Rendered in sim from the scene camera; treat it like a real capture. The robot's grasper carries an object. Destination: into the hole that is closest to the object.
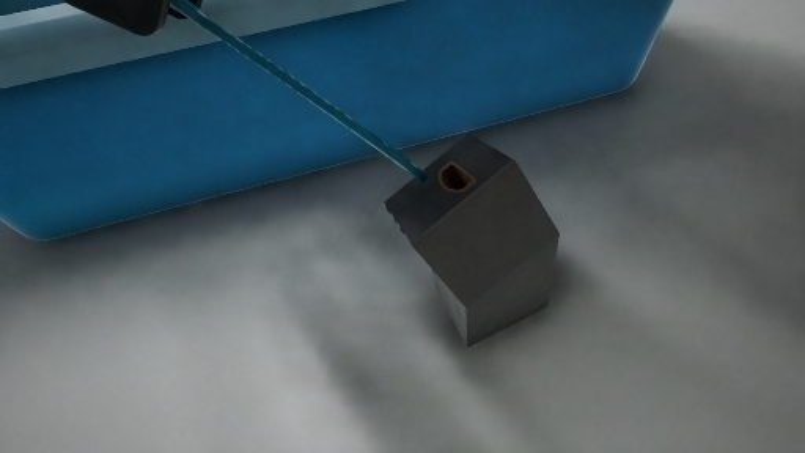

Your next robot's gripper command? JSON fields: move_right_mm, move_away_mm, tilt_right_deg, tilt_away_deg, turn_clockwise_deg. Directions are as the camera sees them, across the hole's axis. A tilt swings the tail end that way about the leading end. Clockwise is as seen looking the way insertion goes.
{"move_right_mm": 6.7, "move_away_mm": -5.5, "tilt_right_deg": 19, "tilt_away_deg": -8, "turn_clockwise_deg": 0}

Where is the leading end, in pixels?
[425, 178]

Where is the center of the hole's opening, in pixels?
[453, 178]

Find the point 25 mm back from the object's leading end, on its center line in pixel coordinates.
[356, 133]

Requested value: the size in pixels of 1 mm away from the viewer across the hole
1.7

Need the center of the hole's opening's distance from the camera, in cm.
14.2 cm

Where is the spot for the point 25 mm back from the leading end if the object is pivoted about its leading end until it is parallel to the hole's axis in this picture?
[377, 115]

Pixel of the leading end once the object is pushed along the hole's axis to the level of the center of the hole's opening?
[430, 184]
